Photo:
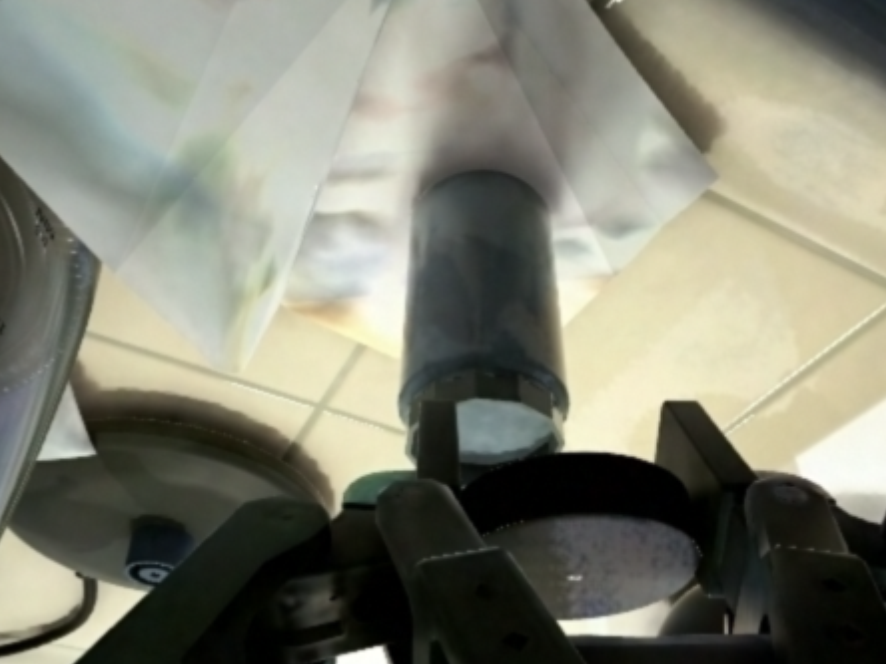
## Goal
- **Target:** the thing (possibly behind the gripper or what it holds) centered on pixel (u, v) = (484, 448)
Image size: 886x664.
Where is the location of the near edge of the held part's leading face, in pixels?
(570, 450)
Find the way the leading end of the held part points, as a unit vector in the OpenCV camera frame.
[-0.01, -0.80, 0.60]
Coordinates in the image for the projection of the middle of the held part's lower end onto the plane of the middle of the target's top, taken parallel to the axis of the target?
(554, 370)
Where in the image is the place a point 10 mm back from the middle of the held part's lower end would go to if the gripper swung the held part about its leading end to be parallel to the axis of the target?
(572, 562)
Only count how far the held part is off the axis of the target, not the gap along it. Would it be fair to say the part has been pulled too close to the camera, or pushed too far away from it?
pulled
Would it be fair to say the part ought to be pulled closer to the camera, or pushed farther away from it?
pushed
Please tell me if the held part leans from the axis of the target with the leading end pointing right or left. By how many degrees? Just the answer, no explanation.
1° left
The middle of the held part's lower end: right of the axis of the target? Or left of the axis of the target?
Right
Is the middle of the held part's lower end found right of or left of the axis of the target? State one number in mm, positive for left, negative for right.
-16.7
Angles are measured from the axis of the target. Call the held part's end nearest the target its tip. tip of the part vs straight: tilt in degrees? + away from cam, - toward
-3°
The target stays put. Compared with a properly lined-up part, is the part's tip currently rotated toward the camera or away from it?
The tip is rotated 3° toward the camera.
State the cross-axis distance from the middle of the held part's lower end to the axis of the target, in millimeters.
32.0
